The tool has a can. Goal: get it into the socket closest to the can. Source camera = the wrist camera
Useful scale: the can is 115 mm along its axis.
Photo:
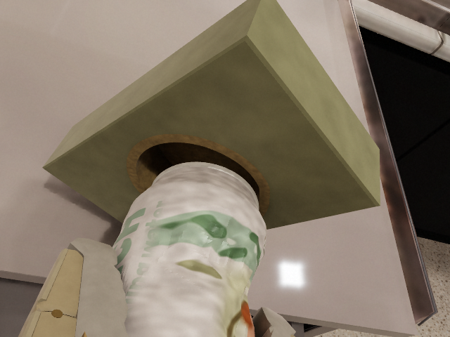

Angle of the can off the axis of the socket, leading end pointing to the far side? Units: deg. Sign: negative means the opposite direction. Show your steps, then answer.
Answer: If it were straight, the can would be seen about 58° from end-on
It's seen about 46° from end-on
Its back end leans 58 - 46 = 12° to the near side, so its leading end points to the far side
So: 12
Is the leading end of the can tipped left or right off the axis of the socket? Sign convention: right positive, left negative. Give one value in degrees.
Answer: -4
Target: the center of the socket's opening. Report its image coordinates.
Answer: (197, 188)
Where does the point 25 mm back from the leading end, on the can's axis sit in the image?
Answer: (194, 243)
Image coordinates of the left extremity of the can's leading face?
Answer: (150, 188)
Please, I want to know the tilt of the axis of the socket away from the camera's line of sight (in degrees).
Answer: 56°
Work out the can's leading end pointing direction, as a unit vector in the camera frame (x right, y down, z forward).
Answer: [0.11, -0.63, 0.77]
